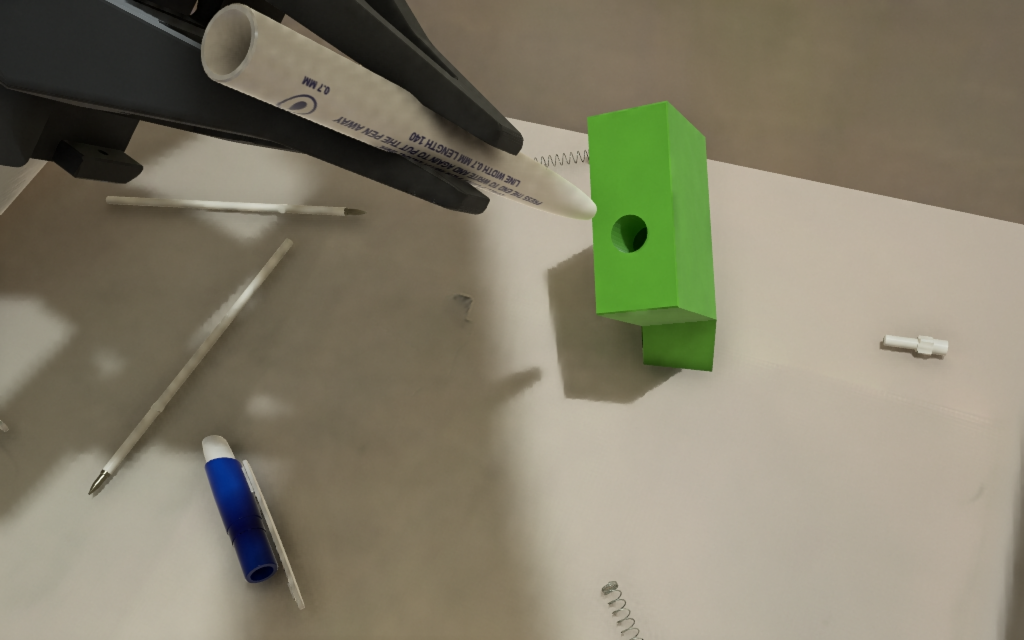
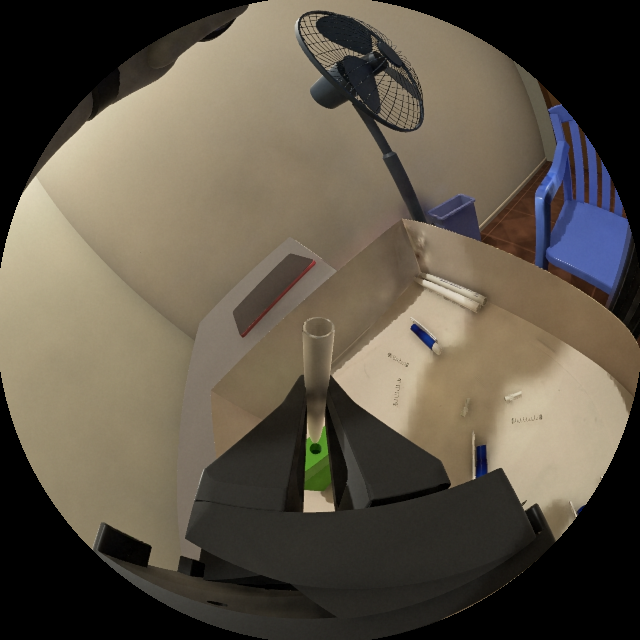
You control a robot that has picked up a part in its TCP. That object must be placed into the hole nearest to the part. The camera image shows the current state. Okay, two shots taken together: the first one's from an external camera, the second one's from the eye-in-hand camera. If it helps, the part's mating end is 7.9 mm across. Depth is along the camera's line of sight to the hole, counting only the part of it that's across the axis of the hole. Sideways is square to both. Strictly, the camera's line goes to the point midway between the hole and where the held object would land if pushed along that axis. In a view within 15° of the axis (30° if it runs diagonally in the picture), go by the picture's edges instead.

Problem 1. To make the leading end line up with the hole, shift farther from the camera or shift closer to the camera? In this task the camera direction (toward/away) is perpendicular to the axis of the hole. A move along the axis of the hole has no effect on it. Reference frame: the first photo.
Closer

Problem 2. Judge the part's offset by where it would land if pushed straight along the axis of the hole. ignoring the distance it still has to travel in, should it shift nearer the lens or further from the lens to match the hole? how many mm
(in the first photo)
nearer the lens, 2 mm

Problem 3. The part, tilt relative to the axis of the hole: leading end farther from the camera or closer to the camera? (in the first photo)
Closer

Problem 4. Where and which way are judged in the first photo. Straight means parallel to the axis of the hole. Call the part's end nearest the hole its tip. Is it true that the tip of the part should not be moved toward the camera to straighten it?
Yes
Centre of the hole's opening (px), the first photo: [629, 233]
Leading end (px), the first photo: [588, 210]
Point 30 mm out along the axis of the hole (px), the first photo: [581, 210]
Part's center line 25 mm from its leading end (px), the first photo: [535, 185]
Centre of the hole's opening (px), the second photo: [315, 448]
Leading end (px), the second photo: [314, 440]
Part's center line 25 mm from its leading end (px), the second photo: [315, 427]
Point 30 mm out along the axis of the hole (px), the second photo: [315, 434]
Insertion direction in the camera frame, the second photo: [-0.01, 0.79, 0.61]
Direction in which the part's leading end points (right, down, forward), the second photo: [-0.03, 0.76, 0.64]
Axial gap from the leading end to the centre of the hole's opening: 23 mm
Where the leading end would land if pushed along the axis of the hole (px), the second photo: [315, 450]
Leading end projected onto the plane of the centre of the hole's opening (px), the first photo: [624, 228]
